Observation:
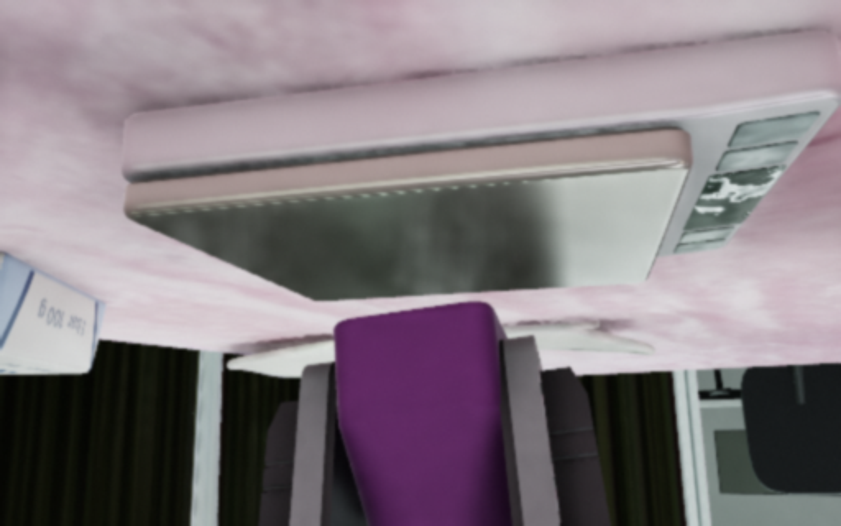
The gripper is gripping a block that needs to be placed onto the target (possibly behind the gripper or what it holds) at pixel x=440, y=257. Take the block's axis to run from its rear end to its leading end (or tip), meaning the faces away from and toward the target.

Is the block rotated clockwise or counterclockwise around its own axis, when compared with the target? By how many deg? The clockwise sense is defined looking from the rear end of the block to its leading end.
1° clockwise
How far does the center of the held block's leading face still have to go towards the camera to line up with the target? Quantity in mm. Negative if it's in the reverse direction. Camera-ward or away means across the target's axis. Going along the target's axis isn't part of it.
-8.5
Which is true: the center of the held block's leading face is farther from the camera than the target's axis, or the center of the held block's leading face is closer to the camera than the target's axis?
closer
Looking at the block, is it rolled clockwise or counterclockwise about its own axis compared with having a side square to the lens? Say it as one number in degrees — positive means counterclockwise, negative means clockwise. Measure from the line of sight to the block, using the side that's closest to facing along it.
9
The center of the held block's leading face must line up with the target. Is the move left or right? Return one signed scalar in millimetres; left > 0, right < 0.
-0.2
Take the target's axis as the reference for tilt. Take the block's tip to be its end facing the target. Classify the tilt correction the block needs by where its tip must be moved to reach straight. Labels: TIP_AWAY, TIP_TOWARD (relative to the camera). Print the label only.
TIP_TOWARD
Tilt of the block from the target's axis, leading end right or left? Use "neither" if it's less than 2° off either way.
left
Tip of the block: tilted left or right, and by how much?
Left by 4°
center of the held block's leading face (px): (442, 348)
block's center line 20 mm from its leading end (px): (451, 449)
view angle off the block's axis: 77°
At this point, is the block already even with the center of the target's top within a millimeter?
no
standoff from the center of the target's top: 20.9 mm
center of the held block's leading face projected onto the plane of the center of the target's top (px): (439, 248)
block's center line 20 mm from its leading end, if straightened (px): (444, 450)
